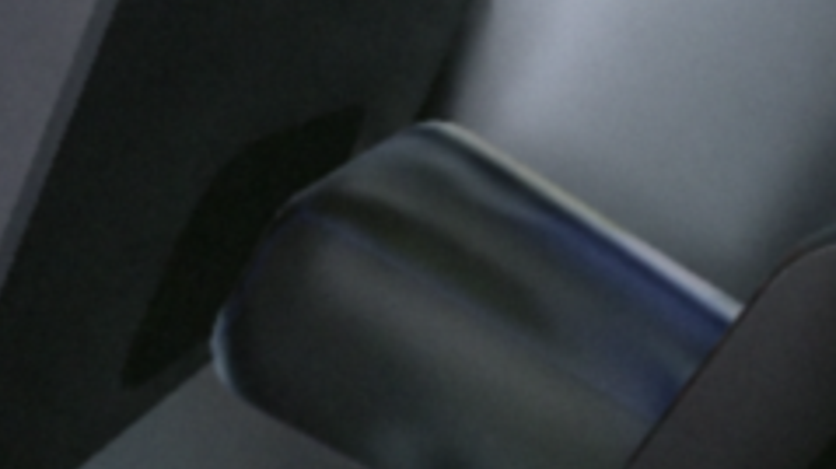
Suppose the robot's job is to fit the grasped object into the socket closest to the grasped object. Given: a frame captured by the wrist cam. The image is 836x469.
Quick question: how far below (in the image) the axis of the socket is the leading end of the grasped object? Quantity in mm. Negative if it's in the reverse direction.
-3.7

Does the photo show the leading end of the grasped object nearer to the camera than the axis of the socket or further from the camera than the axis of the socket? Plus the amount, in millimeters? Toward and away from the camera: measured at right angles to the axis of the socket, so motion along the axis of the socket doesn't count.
further, 2.8 mm

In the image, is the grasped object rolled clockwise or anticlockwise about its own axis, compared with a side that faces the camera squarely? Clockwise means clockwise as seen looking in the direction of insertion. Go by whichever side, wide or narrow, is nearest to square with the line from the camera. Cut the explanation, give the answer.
anticlockwise

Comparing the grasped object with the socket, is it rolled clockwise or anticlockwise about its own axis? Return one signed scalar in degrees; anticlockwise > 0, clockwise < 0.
+7

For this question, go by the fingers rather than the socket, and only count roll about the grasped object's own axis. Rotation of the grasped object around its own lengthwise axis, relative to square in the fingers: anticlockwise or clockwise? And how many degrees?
0 degrees

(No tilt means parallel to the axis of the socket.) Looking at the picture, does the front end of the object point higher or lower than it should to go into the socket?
higher

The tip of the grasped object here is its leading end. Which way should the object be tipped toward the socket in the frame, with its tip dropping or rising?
dropping

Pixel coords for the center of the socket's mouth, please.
[263, 227]

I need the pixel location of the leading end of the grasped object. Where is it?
[314, 216]

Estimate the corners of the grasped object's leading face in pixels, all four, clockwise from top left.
[270, 196], [412, 113], [345, 230], [187, 351]

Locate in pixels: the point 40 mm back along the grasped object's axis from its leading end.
[597, 387]

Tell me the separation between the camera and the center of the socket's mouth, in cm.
12.2 cm

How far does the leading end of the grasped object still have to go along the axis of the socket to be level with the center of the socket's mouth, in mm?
3.7 mm

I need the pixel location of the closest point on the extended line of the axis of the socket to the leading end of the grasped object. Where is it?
[293, 242]
